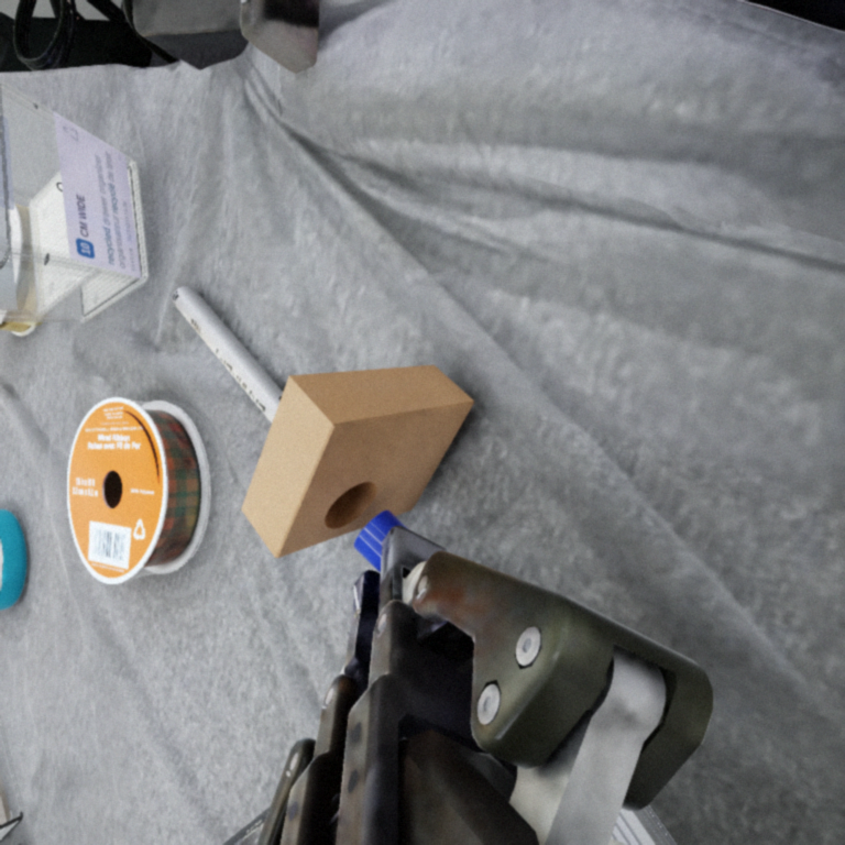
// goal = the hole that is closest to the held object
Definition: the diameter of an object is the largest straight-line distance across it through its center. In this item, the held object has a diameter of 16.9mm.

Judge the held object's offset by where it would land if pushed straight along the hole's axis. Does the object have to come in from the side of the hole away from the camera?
Yes
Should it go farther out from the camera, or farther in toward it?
Farther in toward the camera, 7 mm.
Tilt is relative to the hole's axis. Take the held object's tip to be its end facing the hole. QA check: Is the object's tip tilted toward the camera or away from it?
The tip is tilted 8° toward the camera.
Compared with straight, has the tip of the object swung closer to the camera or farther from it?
closer
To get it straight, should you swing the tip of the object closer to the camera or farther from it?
farther
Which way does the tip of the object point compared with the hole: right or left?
Left
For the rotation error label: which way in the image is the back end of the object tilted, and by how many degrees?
Right, 6°
